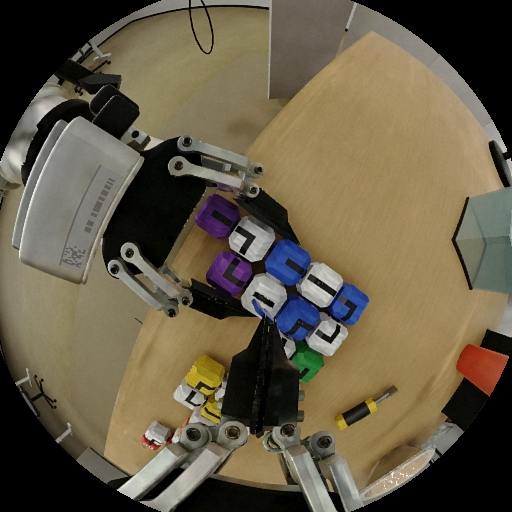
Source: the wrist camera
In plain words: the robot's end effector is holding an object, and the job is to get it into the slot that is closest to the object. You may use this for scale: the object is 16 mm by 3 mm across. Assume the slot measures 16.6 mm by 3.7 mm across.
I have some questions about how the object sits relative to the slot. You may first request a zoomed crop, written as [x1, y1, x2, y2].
[200, 260, 300, 360]
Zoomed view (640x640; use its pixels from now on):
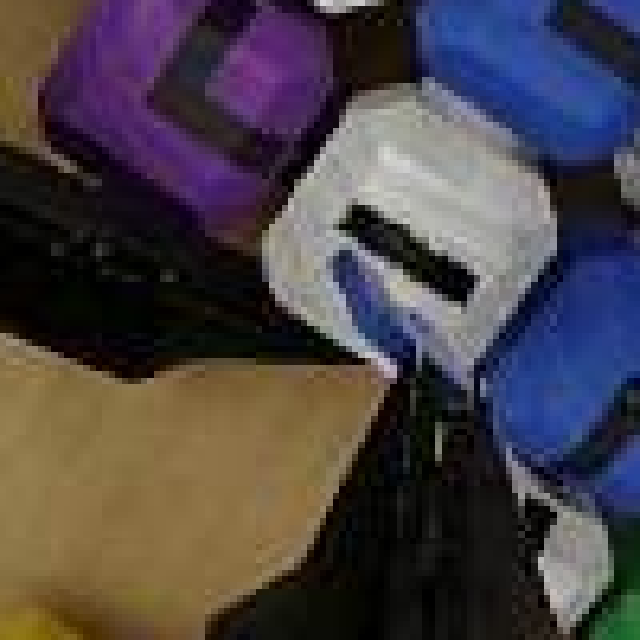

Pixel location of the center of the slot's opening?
(410, 255)

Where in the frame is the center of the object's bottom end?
(382, 292)

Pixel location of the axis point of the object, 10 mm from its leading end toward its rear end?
(398, 324)

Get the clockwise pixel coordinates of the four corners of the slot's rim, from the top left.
(357, 200), (482, 281), (462, 308), (338, 229)

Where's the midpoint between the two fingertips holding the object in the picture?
(439, 356)

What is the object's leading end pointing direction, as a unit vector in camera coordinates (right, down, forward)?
[-0.15, -0.08, 0.99]

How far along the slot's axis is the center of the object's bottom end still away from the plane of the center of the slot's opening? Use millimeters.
Can't tell exactly when looking along the axis: probably 0 to 8 mm. A look from the side would help.

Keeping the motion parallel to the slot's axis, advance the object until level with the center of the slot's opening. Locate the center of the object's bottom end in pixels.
(382, 285)

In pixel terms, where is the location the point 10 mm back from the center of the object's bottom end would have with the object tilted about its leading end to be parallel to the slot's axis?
(381, 317)

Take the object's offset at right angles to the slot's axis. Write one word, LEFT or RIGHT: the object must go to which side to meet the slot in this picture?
RIGHT

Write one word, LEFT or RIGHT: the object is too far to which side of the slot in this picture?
LEFT

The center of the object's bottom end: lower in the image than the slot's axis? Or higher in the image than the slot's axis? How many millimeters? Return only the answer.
3.5 mm lower

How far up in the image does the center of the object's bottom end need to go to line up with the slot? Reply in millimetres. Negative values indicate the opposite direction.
+3.5

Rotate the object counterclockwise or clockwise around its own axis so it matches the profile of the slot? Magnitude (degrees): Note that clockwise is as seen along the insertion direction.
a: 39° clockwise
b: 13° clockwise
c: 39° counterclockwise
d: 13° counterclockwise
d

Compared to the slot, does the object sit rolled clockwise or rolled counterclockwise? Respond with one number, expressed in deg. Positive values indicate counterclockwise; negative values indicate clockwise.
-13

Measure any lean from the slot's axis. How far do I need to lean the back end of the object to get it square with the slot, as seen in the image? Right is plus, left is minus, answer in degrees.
-10°

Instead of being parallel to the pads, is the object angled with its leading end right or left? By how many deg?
15° left

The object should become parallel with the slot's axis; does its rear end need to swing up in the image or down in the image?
up
